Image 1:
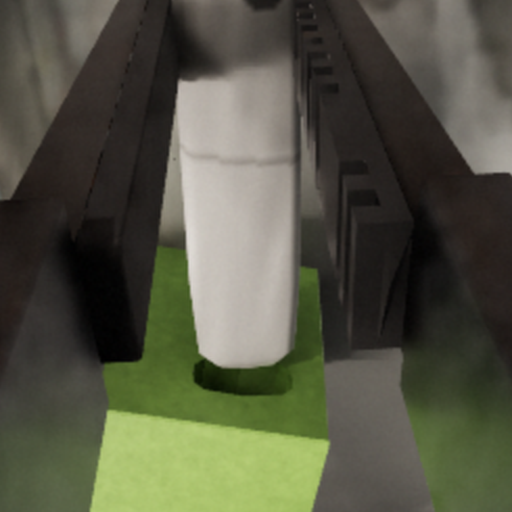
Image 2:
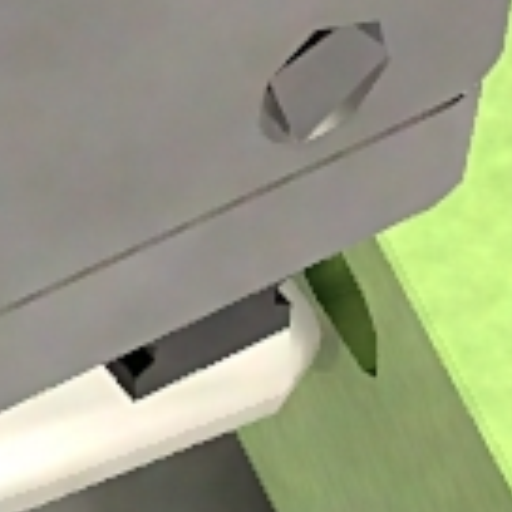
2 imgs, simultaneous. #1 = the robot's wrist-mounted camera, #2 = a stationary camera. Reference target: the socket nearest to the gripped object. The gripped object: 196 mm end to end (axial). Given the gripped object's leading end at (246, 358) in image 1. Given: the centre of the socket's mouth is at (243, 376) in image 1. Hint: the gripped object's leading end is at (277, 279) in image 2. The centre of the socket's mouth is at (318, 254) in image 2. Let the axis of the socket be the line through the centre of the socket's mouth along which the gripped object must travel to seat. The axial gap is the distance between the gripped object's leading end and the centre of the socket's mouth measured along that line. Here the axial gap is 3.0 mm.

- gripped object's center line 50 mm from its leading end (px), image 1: (243, 178)
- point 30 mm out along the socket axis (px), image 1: (264, 257)
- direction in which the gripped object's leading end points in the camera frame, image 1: [0.00, 0.78, 0.63]
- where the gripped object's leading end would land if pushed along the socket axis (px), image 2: (315, 266)
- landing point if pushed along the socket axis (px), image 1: (244, 369)
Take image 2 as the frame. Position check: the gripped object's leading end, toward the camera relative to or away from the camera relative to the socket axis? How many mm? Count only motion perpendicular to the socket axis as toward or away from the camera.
away, 1.8 mm
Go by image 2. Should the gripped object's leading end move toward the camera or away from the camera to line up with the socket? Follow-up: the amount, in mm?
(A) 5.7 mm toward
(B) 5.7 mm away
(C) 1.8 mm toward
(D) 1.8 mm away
C
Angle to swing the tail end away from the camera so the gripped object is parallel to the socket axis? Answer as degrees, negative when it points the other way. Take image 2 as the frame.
+15
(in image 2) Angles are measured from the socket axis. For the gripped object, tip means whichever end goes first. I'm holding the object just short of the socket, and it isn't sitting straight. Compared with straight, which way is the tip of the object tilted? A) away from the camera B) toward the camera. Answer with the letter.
A
